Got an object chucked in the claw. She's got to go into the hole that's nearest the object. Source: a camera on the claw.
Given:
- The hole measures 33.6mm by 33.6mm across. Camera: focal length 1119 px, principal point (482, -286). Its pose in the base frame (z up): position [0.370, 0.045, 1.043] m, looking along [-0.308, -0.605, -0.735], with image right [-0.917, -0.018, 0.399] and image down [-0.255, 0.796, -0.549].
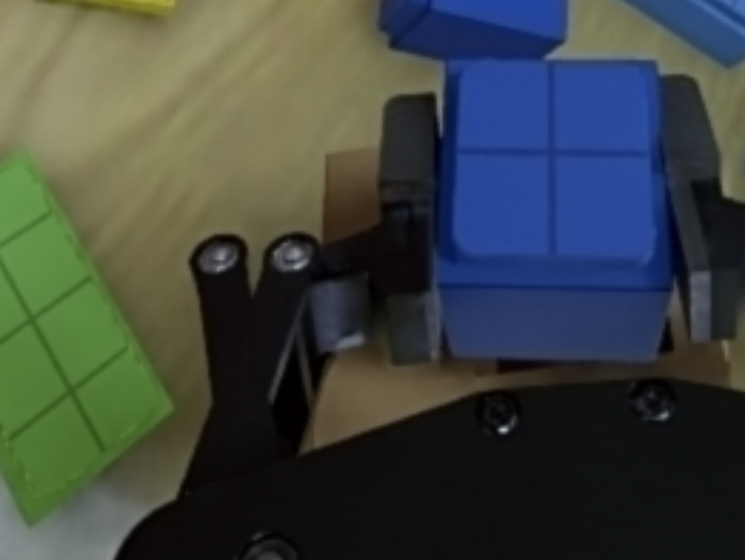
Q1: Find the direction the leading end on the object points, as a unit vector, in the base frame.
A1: [-0.44, 0.08, -0.89]

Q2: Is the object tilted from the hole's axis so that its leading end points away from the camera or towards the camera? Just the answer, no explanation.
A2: Away

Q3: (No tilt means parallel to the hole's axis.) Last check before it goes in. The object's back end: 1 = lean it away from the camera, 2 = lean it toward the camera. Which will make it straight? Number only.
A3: 1

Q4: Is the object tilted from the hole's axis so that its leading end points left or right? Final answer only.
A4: Left

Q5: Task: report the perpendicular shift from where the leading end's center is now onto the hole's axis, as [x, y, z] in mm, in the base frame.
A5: [-0.2, -4.2, -0.9]

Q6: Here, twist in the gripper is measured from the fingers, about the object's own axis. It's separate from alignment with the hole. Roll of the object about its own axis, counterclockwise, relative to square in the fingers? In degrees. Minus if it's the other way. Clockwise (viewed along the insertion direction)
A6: -5

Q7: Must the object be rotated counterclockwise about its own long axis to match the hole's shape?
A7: Yes

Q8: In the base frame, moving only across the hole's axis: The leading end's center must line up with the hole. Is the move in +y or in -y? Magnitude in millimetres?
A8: -y, 4 mm

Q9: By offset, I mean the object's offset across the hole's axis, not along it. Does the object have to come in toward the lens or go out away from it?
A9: out

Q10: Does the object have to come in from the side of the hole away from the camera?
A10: No
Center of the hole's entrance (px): (562, 260)
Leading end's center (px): (552, 250)
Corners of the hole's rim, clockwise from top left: (464, 181), (642, 155), (675, 351), (472, 377)
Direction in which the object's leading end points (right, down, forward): [0.05, 0.66, 0.75]
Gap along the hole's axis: 14 mm
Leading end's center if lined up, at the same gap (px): (550, 224)
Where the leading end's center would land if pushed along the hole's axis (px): (564, 286)
